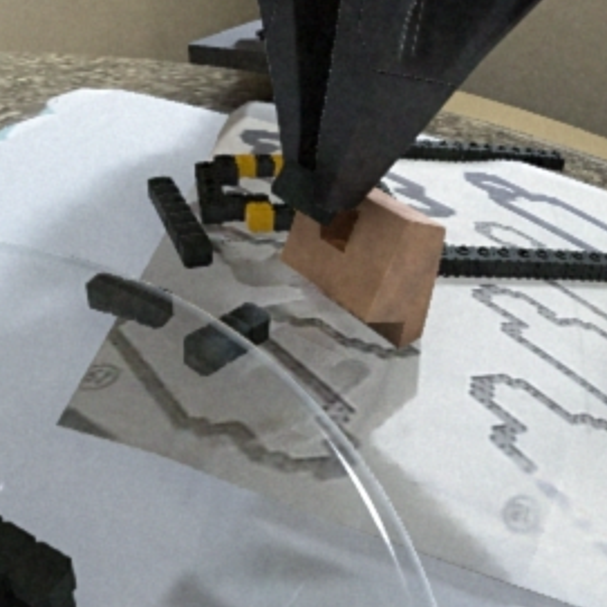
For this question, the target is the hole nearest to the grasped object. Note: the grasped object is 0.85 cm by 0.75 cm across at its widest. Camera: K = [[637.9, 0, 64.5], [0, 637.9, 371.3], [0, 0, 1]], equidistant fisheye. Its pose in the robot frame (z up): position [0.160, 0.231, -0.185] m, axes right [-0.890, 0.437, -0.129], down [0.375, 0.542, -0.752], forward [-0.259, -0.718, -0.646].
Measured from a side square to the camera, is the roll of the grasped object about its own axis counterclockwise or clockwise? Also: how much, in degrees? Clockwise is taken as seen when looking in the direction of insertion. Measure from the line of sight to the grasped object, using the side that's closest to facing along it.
Clockwise, 1 deg

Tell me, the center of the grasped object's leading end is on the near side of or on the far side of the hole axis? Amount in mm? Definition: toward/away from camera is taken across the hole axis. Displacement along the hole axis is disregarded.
Far side, 1.7 mm

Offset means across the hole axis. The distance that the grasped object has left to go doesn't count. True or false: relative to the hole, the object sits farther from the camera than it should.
True

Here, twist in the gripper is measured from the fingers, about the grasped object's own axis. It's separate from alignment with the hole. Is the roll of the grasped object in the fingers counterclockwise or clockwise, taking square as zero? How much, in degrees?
Clockwise, 1 deg

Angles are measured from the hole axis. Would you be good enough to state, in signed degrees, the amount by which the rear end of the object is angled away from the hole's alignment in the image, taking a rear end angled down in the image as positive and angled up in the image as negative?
-15°

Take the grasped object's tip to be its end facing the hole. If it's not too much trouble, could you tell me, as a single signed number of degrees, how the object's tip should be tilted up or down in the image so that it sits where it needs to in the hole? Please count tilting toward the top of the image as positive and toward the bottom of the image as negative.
+15°

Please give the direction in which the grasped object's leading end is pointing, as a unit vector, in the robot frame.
[-0.81, 0.05, -0.58]

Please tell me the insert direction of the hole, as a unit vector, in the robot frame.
[-0.93, 0.00, -0.36]

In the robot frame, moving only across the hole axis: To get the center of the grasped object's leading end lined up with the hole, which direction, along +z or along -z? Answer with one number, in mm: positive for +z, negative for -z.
-2.9

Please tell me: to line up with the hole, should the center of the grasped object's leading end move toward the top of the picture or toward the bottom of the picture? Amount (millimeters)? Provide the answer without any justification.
Down, 3.7 mm

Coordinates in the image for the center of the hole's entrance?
(337, 223)

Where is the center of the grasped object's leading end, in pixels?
(327, 205)

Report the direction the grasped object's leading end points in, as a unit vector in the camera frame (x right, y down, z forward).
[0.82, 0.16, 0.55]

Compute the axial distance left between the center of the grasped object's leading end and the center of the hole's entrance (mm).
2.3 mm

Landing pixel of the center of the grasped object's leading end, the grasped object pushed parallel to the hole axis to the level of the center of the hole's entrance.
(333, 206)
